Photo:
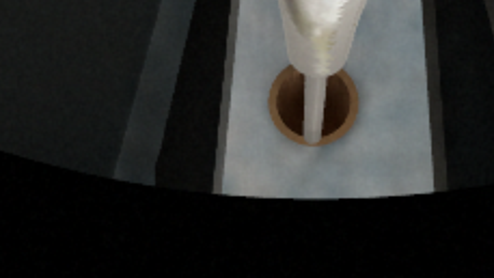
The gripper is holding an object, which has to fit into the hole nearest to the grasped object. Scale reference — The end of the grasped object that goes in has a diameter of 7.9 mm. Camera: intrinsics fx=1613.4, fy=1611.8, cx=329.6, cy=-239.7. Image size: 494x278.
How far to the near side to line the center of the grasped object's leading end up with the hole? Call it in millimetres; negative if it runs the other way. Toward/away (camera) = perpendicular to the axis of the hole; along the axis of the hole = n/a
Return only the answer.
-4.8

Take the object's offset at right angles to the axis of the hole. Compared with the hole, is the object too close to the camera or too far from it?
Too close

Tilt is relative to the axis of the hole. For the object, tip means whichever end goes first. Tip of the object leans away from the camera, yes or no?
No

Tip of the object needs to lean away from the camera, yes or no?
Yes

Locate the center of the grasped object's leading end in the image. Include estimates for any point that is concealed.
(312, 135)

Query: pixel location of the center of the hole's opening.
(313, 101)

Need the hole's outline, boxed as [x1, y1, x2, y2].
[276, 66, 350, 137]

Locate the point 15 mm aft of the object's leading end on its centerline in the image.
(316, 65)

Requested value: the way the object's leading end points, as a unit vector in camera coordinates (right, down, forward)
[-0.04, 0.67, 0.74]

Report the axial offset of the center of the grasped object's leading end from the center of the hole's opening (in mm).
2.2 mm

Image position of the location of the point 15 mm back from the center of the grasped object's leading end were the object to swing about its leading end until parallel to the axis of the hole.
(315, 90)

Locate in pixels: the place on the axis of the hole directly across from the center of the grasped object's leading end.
(314, 95)

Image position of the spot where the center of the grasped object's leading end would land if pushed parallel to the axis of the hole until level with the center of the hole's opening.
(311, 142)
